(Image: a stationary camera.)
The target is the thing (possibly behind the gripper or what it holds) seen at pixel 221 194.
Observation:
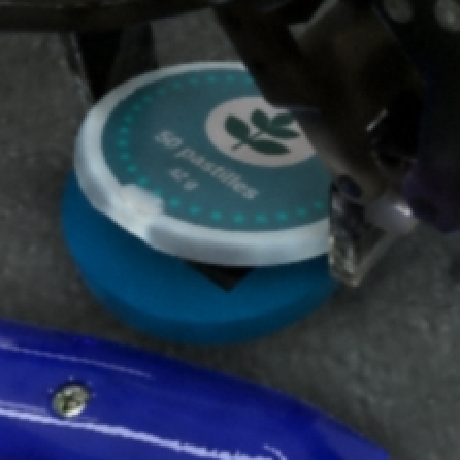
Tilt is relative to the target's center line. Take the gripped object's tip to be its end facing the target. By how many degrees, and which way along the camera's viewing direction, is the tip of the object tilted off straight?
10° toward the camera
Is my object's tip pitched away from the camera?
No.
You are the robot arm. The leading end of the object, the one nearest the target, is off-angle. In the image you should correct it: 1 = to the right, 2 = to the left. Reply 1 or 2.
1
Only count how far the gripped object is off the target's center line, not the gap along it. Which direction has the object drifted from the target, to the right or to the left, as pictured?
It has drifted to the right.
